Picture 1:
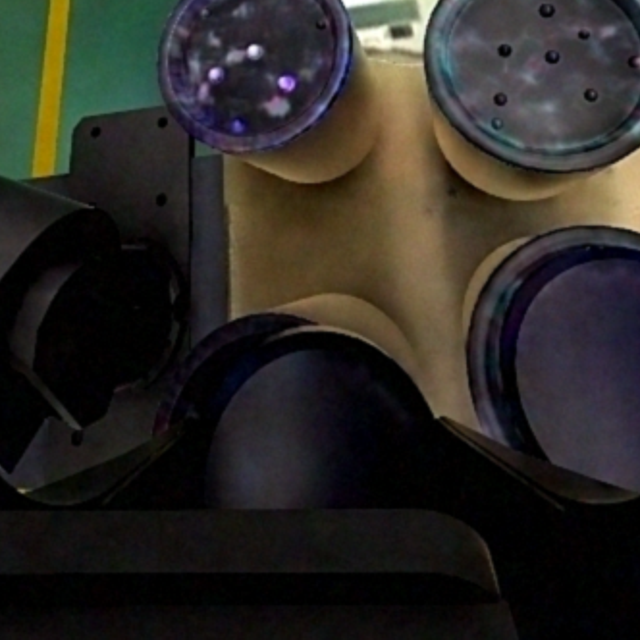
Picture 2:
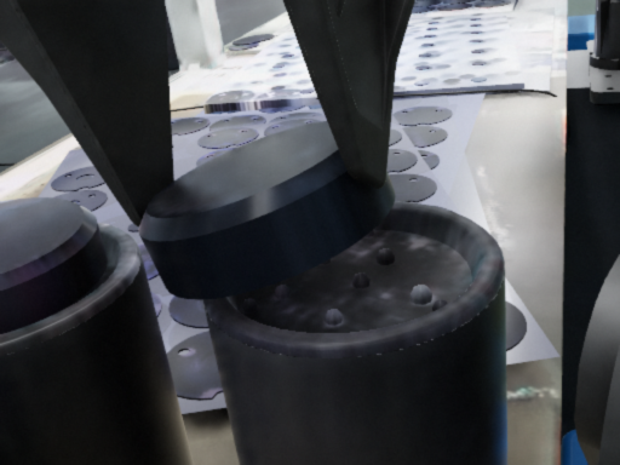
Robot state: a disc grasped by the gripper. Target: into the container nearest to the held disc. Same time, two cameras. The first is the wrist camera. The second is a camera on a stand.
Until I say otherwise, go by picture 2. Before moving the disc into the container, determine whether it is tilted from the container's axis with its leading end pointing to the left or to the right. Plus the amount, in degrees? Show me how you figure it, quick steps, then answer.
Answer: Leading end at [278, 233]
10 mm back along its center line: [262, 195]
If it were straight, that would be at [272, 194]
The difference has a component of 9.8 px to the left
At about 4.29 px/mm, that's 9.8 / 4.29 = 2.3 mm
Its tail end leans asin(2.3 / 10) = 13° that way, so its leading end points to the right
=> right, 13 deg
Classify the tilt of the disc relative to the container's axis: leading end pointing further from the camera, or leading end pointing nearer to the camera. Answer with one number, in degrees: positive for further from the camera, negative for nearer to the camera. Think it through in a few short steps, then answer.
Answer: Leading end at [278, 233]
10 mm back along its center line: [262, 195]
If it were straight, that would be at [272, 194]
The difference has a component of 1.4 px further from the camera
At about 1.6 px/mm, that's 1.4 / 1.6 = 0.9 mm
Its tail end leans asin(0.9 / 10) = 5° that way, so its leading end points nearer to the camera
=> -5
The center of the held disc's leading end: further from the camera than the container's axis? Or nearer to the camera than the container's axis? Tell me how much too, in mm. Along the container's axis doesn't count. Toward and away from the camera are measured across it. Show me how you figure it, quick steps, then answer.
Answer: Picture 2: leading end at [278, 233], container at [349, 259]
Picture 1: leading end at [318, 457], container at [269, 465]
Let g be the gap along the axis, d the offset away from picture 2's camera, and s the offset to the right in picture 2
s ≈ -16.0 mm
In picture 2 it looks 8.2 mm out along the axis: 0.89 g + 0.46 d + 0.02 s = 8.2
In picture 1 it looks 7.1 mm across the axis (right is positive): 0.94 d - 0.33 s = 7.1
Solving: g = 8.6 mm, d = 1.9 mm
=> further, 1.9 mm
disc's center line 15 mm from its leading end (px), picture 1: [320, 478]
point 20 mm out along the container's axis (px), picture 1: [244, 494]
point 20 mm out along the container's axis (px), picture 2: [340, 182]
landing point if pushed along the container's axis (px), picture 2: [283, 265]
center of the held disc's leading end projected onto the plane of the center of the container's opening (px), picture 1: [325, 446]
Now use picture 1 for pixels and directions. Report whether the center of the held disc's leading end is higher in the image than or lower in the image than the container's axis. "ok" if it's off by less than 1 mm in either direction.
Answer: higher
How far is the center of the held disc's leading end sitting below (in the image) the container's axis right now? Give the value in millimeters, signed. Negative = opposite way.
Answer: -5.1
